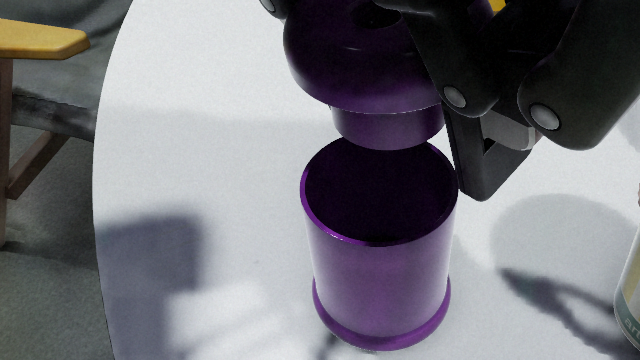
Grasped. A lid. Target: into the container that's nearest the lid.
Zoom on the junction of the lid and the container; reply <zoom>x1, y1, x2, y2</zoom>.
<zoom>220, 0, 580, 360</zoom>
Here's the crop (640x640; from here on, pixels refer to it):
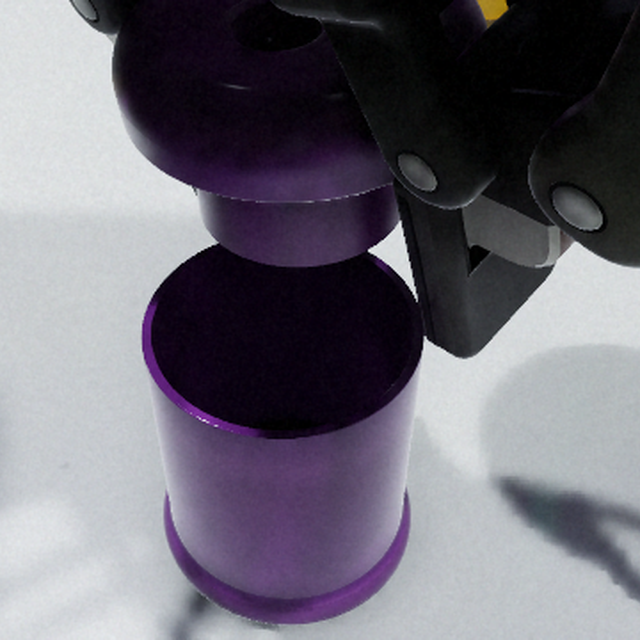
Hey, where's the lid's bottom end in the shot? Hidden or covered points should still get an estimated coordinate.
(301, 195)
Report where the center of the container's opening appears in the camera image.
(280, 324)
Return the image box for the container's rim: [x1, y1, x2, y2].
[151, 237, 412, 429]
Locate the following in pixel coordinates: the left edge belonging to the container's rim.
(151, 326)
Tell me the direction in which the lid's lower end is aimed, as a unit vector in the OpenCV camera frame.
[0.12, 0.68, 0.72]
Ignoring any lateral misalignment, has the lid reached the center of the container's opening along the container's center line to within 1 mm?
no
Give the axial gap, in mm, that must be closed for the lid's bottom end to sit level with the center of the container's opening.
20.3 mm
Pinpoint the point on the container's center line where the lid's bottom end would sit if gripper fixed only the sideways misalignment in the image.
(277, 224)
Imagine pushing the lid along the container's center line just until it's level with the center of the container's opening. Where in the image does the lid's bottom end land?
(301, 296)
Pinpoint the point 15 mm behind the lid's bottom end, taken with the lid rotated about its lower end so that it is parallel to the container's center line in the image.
(301, 106)
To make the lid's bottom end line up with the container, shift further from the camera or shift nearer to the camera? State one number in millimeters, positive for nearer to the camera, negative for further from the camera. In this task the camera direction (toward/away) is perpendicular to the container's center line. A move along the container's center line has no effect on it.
5.9
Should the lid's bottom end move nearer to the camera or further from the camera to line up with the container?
nearer
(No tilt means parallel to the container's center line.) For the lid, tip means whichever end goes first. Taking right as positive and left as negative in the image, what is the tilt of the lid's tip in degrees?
2°
